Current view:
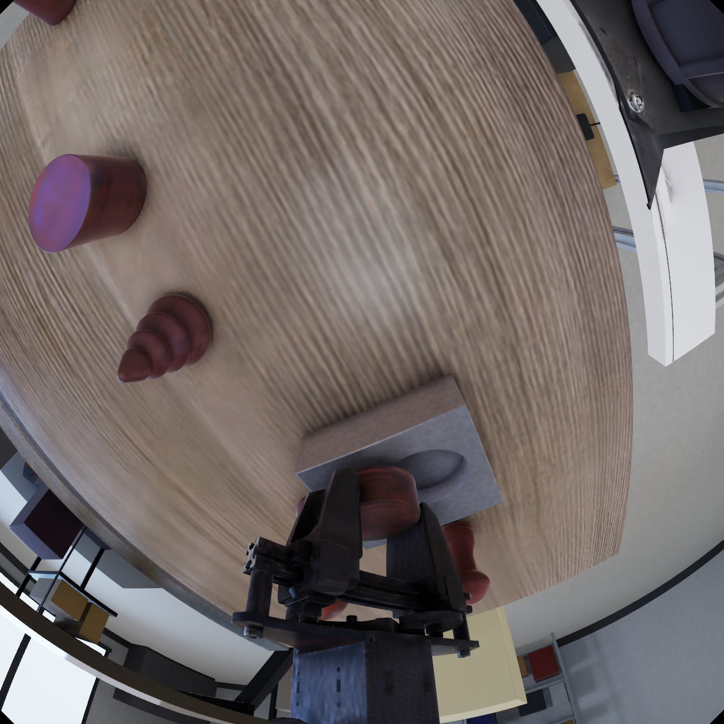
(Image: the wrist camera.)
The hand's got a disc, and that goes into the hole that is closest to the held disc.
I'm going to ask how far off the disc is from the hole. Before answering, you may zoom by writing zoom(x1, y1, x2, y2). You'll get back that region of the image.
zoom(150, 270, 500, 620)
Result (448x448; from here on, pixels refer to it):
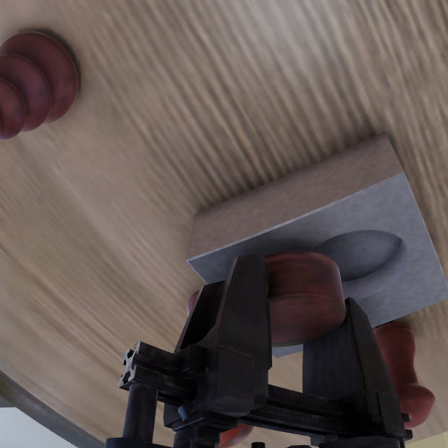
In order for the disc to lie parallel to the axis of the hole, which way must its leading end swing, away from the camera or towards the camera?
Away
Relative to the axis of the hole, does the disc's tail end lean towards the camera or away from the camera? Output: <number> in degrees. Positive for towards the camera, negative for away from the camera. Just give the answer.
-7
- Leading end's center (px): [283, 281]
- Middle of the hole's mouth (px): [352, 269]
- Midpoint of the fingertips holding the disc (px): [288, 295]
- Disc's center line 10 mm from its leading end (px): [284, 304]
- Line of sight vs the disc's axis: 54 deg
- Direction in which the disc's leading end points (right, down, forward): [-0.02, -0.55, 0.84]
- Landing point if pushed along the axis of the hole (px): [282, 273]
